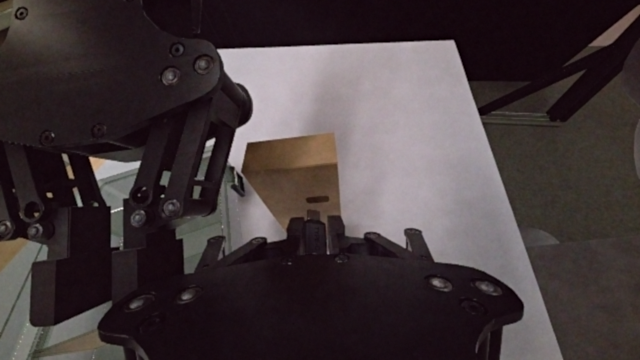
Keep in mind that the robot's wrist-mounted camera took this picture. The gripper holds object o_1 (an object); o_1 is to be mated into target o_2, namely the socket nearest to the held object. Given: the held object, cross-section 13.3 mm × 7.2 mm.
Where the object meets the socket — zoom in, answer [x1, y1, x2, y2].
[270, 140, 370, 240]
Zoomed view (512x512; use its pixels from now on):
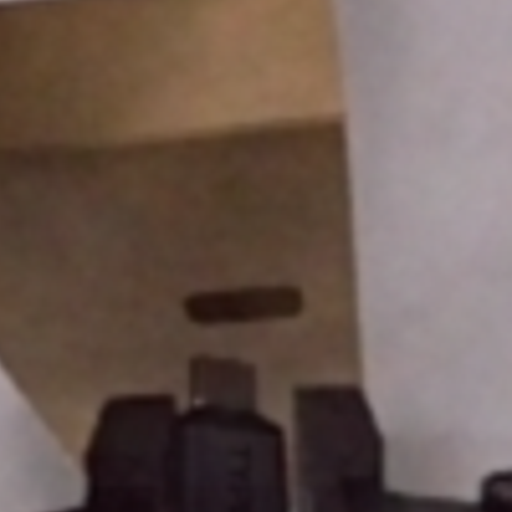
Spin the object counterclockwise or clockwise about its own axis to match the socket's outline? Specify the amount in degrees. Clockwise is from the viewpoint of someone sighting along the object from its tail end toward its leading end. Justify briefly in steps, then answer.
Across its leading end, its midline runs from (190, 356) to (255, 367)
Matched to the socket, that would run from (188, 365) to (258, 358)
So it's rolled about 32° clockwise
Final answer: 32° counterclockwise
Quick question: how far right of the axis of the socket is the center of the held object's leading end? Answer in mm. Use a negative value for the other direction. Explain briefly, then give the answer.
Leading end at (223, 362), socket at (243, 305)
Gap along the axis ≈ 7.7 mm
Pushed straight in, it lands at (221, 304)
Its miss has a component of 22.3 px left
Scale that way ≈ 8.24 px/mm
Offset = 22.3 / 8.24 = 2.7 mm
Final answer: -2.7
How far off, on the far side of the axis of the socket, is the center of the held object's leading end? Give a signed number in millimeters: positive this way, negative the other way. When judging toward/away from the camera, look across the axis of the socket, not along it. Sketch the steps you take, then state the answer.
Leading end at (223, 362), socket at (243, 305)
Gap along the axis ≈ 7.7 mm
Pushed straight in, it lands at (221, 304)
Its miss has a component of 2.2 px towards the camera
Scale that way ≈ 3.98 px/mm
Offset = 2.2 / 3.98 = 0.6 mm
Final answer: -0.6
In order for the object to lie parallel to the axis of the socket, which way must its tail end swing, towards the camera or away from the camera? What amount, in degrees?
0°
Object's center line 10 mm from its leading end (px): (225, 443)
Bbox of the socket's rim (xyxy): [178, 283, 306, 327]
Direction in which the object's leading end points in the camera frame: [-0.04, -0.83, 0.56]
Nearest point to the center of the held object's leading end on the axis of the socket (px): (246, 363)
